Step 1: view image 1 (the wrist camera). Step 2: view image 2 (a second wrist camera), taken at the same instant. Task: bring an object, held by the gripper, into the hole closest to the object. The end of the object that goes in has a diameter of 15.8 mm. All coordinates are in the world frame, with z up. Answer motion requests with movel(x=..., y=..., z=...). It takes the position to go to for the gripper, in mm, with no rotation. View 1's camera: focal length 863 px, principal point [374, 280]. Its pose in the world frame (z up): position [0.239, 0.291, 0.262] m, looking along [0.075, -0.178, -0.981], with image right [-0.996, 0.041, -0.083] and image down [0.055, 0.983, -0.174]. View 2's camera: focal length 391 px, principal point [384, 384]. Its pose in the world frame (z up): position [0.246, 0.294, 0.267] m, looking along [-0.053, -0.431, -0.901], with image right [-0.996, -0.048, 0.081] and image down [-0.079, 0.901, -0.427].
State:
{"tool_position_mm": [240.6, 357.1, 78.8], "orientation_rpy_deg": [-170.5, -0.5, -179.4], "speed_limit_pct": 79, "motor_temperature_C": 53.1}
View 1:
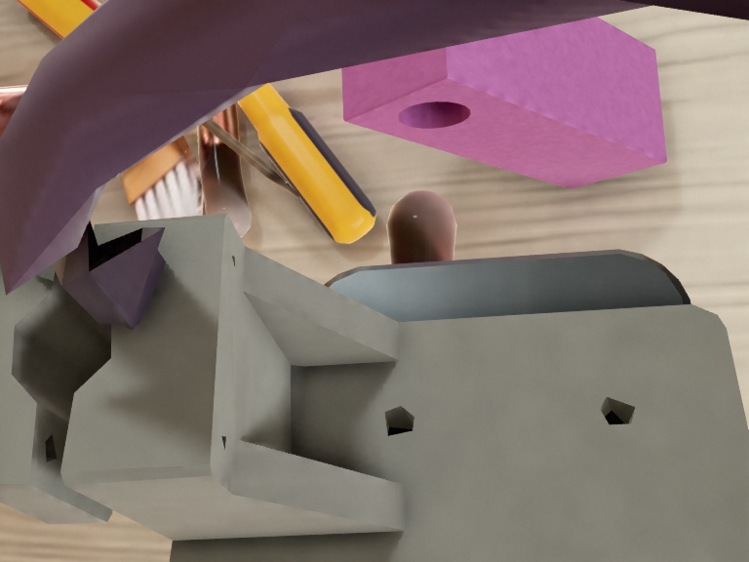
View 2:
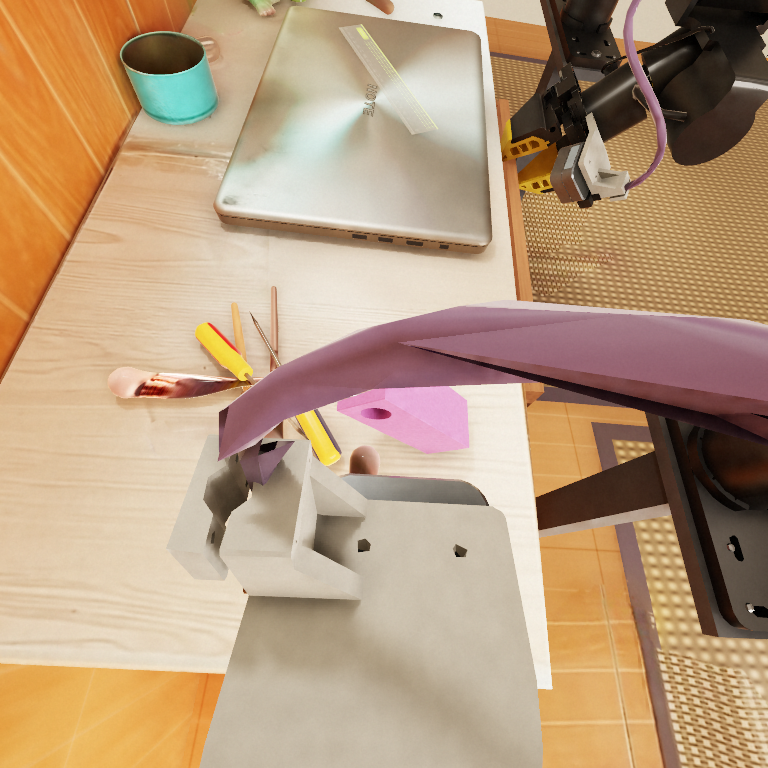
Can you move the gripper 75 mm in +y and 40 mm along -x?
movel(x=200.6, y=432.1, z=78.8)
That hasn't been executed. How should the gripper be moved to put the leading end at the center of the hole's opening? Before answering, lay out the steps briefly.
Now at [240.6, 357.1, 78.8]
Move by [-4.2, -18.3, 0.1]
x: 240.6 - 4.2 = 236.4
y: 357.1 - 18.3 = 338.8
z: 78.8 + 0.1 = 78.9
Final answer: movel(x=236.4, y=338.8, z=78.9)
